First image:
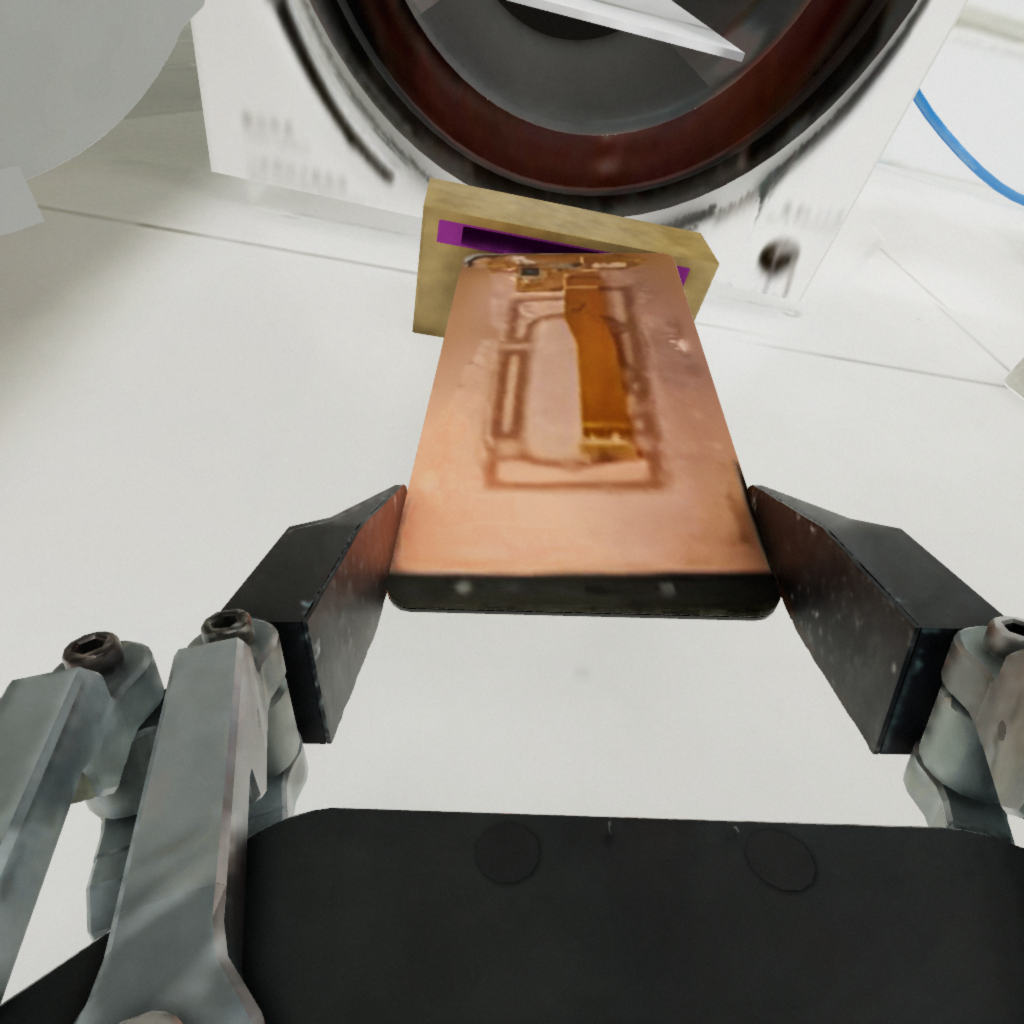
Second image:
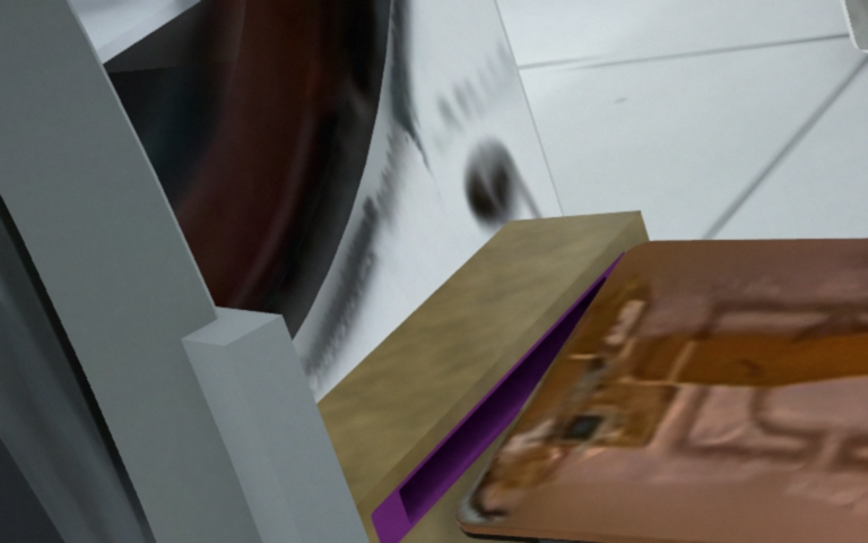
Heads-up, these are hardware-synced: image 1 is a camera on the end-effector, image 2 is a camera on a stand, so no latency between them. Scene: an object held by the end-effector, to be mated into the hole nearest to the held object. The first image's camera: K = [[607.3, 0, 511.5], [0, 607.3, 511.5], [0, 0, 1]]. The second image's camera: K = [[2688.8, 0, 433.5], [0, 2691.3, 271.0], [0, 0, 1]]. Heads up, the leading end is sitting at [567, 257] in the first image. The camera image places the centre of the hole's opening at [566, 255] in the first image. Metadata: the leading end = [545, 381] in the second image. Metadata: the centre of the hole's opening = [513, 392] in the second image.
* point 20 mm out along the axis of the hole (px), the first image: [570, 279]
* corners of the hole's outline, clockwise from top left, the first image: [463, 226], [668, 265], [661, 282], [460, 244]
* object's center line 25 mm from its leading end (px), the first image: [568, 290]
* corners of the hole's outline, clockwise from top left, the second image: [605, 275], [615, 306], [410, 524], [398, 490]
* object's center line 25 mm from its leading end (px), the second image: [669, 384]
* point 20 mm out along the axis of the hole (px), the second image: [612, 389]
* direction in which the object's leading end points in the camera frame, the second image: [-0.80, 0.00, 0.61]
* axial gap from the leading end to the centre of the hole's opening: 7.9 mm
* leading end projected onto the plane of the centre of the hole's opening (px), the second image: [506, 382]
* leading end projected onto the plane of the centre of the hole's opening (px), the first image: [565, 248]

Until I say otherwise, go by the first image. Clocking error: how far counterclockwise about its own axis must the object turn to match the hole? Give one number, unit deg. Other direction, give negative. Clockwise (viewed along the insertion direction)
-12

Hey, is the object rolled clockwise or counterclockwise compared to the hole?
counterclockwise

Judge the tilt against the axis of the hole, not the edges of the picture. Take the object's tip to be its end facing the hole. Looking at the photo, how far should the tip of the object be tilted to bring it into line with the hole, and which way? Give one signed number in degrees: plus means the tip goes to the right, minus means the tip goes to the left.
-4°

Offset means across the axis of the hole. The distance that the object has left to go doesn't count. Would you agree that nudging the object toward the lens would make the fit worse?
Yes

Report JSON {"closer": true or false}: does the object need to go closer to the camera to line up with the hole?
{"closer": false}
